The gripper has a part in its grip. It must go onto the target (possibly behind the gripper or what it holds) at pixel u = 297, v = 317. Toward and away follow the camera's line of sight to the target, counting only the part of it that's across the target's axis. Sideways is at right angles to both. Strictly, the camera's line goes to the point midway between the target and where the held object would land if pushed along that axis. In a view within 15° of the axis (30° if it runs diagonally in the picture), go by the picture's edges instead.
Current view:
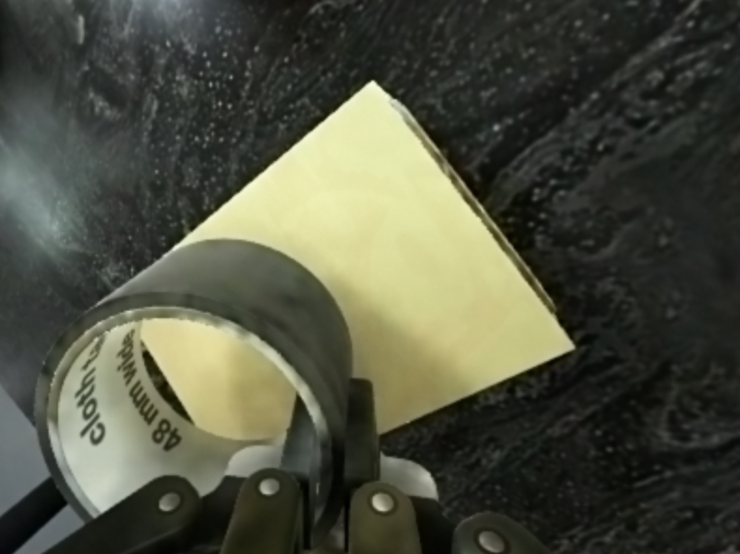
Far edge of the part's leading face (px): [165, 422]
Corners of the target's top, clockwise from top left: [112, 297], [372, 78], [579, 348], [239, 498]
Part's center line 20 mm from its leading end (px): [216, 384]
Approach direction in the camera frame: [0.38, -0.14, 0.91]
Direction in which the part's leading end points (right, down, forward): [0.18, -0.20, 0.96]
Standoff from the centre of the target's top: 23.2 mm
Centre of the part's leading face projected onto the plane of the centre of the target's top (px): [259, 328]
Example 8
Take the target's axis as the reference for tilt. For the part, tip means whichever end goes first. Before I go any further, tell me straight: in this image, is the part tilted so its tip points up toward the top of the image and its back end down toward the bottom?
Yes
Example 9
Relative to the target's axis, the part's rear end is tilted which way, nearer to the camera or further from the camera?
Nearer
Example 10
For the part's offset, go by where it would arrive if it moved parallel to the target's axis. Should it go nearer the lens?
Yes
